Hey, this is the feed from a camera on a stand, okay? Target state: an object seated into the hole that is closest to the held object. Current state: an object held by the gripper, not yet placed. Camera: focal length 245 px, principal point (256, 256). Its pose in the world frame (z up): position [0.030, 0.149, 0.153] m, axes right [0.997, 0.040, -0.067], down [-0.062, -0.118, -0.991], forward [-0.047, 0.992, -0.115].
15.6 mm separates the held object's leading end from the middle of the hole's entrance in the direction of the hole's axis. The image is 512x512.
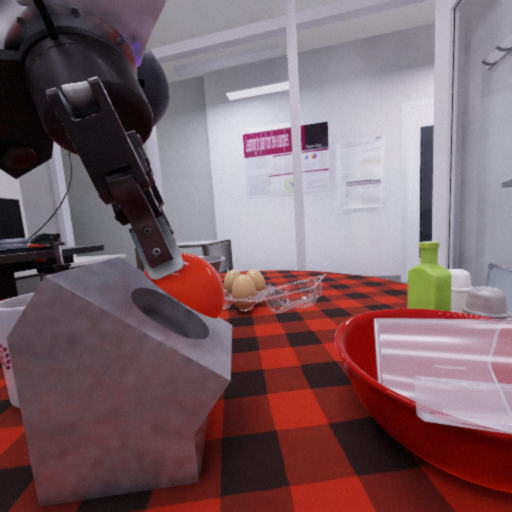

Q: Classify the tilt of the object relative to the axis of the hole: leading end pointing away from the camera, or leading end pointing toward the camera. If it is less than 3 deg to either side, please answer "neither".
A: Toward
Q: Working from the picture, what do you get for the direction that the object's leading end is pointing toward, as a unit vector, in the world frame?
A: [-0.61, -0.20, -0.77]
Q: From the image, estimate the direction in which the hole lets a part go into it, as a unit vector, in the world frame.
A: [-0.61, -0.07, -0.79]
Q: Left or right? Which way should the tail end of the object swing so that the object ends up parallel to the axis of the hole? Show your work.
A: Leading end at (181, 294)
20 mm back along its center line: (198, 271)
If it were straight, that would be at (196, 271)
The difference has a component of 1.0 px right
At about 1.43 px/mm, that's 1.0 / 1.43 = 0.7 mm
Its tail end leans asin(0.7 / 20) = 2° that way, so its leading end points left
So: Left
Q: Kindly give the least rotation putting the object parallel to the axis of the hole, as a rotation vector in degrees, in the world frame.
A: [6, -1, -5]
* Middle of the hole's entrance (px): (172, 313)
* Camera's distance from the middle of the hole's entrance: 19.0 cm
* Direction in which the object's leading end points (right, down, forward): [-0.56, 0.82, -0.08]
